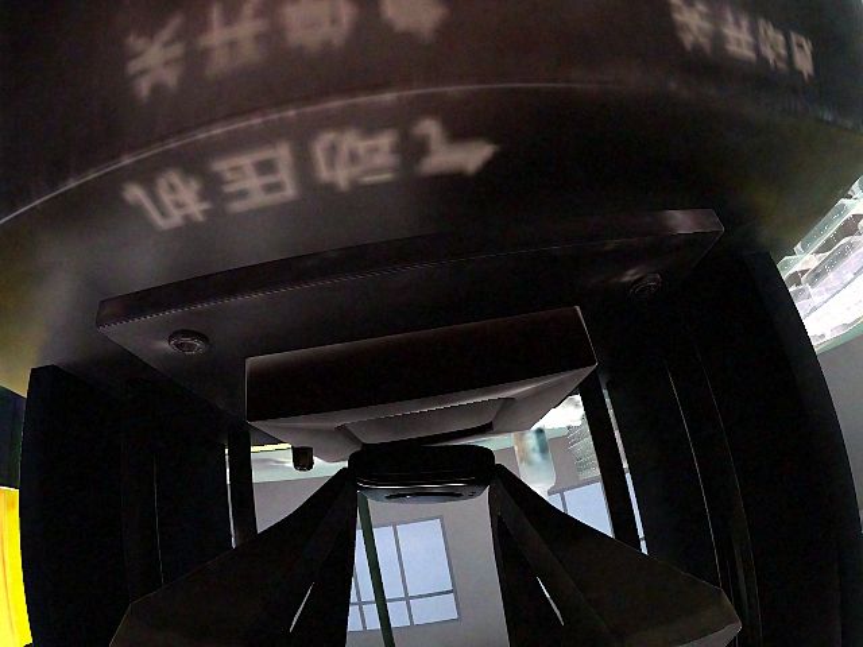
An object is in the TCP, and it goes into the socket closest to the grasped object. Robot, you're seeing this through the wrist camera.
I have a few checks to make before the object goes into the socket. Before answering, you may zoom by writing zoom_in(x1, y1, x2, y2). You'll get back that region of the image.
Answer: zoom_in(240, 260, 610, 630)
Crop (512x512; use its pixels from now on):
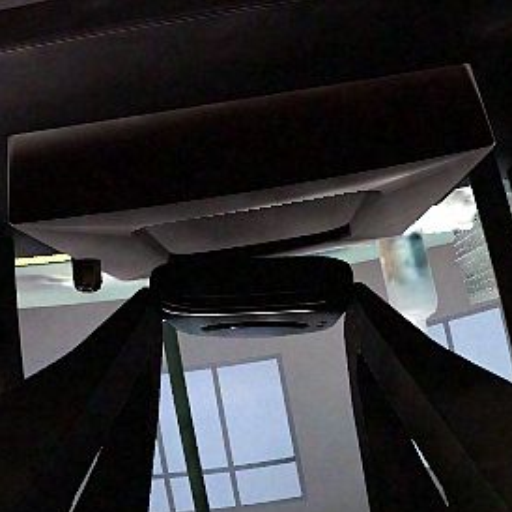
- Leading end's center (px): (253, 280)
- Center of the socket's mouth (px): (260, 237)
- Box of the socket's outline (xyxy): [119, 184, 393, 269]
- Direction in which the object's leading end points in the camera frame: [-0.04, -0.86, 0.51]
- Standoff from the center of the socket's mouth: 9 mm
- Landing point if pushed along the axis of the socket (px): (246, 241)
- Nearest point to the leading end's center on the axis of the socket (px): (267, 276)
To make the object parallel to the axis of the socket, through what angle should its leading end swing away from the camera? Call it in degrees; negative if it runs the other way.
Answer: -5.2
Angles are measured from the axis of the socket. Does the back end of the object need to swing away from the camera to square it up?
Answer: Yes
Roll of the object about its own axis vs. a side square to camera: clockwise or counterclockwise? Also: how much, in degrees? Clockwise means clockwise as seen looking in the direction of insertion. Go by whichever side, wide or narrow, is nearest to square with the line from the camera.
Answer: 1.6° counterclockwise
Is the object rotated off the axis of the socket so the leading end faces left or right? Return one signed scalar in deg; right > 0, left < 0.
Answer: +7.5
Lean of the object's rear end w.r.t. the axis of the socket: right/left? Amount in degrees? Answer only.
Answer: 7.5° left
